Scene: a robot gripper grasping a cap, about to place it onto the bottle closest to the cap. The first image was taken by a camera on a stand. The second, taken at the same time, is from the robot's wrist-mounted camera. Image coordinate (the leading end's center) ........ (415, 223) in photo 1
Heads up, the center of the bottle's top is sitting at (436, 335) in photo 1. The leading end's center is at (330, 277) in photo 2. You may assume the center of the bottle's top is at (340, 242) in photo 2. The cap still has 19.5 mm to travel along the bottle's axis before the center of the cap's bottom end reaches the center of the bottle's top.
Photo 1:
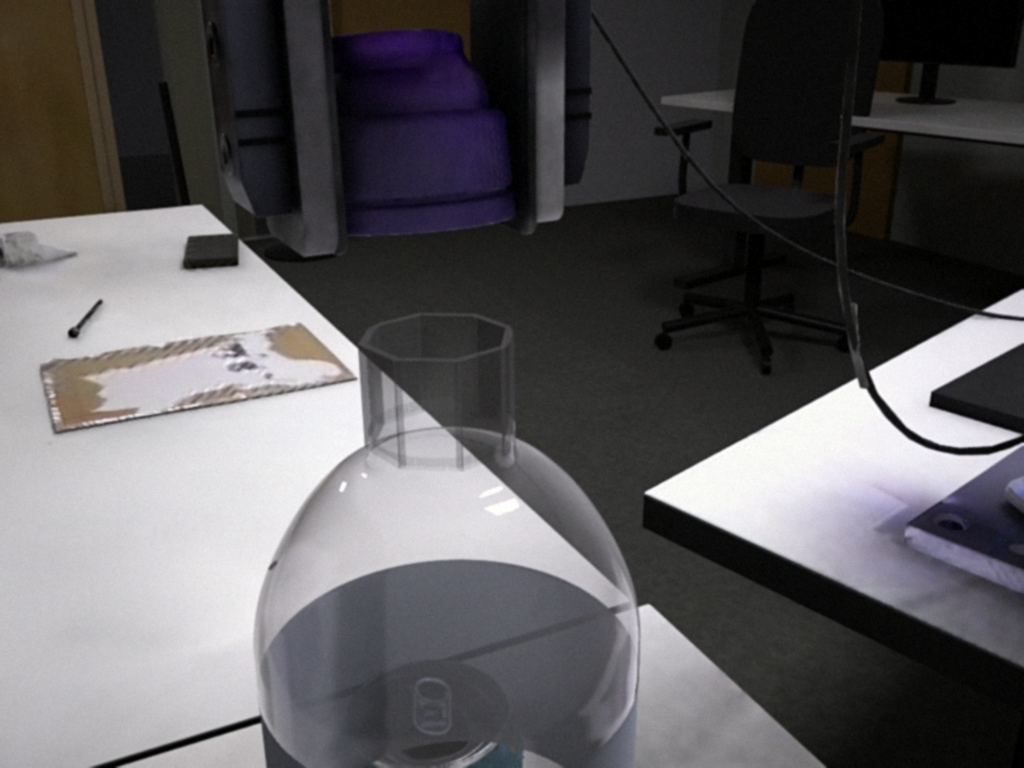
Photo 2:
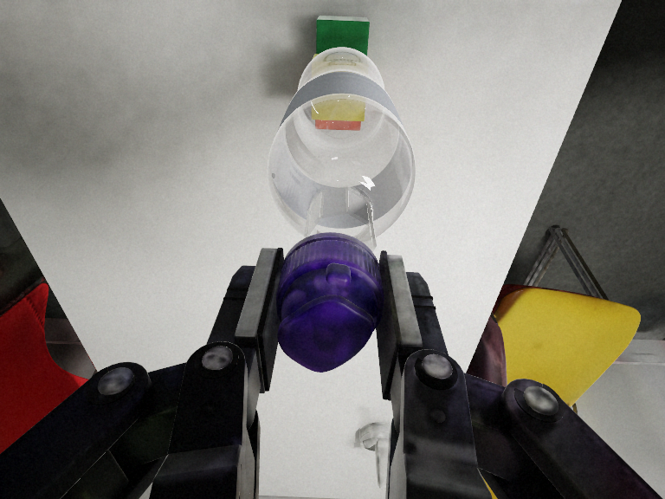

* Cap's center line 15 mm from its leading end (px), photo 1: (406, 126)
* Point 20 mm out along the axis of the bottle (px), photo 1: (432, 217)
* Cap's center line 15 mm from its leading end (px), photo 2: (329, 305)
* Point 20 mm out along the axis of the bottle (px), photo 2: (340, 277)
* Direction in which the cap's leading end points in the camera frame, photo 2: [0.02, -0.48, 0.88]
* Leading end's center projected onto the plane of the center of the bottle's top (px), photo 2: (332, 242)
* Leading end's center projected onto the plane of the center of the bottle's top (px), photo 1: (420, 338)
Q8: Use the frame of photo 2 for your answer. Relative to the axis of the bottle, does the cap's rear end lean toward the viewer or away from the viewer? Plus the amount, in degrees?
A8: 8° toward
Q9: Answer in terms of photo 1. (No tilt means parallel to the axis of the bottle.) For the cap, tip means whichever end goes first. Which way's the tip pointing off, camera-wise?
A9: Toward the camera.
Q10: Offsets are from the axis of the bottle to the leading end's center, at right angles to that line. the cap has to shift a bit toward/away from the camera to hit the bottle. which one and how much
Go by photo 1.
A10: away, 1.5 mm
